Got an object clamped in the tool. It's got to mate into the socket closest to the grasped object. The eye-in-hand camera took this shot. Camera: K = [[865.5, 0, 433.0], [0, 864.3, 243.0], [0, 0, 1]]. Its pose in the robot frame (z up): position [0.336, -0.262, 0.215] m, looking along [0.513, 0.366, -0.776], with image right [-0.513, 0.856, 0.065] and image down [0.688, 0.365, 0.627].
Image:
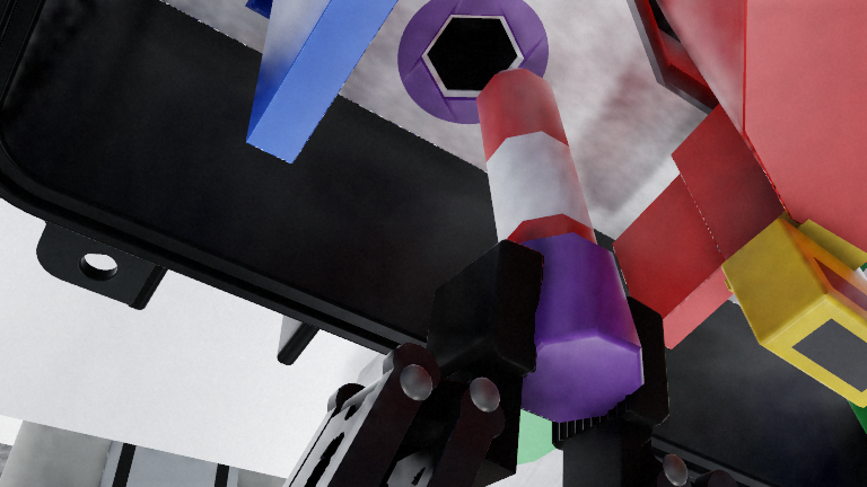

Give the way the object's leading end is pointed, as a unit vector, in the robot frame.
[-0.03, 0.00, -1.00]
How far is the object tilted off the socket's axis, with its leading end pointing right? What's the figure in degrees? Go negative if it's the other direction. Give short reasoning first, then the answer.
Leading end at (510, 82)
50 mm back along its center line: (543, 229)
If it were straight, that would be at (550, 223)
The difference has a component of 8.0 px left
At about 5.91 px/mm, that's 8.0 / 5.91 = 1.4 mm
Its back end leans asin(1.4 / 50) = 2° that way, so its leading end points right
Final answer: 2
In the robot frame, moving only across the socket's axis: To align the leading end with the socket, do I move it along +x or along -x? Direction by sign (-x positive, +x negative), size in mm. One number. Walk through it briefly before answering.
Move right ≈ -6.6 mm, along [-0.72, 0.70, 0.00]
Move farther from the camera ≈ -4.7 mm, along [0.70, 0.72, 0.00]
x: -6.6 × -0.72 + -4.7 × 0.7 = 1.5 mm
Final answer: -1.5
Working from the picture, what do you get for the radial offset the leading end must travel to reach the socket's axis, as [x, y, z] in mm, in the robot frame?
[1.4, -8.0, 0.0]
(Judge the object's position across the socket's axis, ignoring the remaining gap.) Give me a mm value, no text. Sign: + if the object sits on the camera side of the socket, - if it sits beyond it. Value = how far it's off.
-4.7
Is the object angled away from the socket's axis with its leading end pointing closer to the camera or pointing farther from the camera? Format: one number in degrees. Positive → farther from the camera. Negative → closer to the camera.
-1
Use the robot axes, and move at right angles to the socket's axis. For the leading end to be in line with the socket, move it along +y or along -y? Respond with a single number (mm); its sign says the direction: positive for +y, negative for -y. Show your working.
Move right ≈ -6.6 mm, along [-0.72, 0.70, 0.00]
Move farther from the camera ≈ -4.7 mm, along [0.70, 0.72, 0.00]
y: -6.6 × 0.7 + -4.7 × 0.72 = -8.0 mm
Final answer: -8.0
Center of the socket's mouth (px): (473, 58)
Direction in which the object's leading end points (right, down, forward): [-0.04, -0.65, 0.76]
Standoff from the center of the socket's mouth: 5.7 mm
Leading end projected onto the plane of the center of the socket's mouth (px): (507, 69)
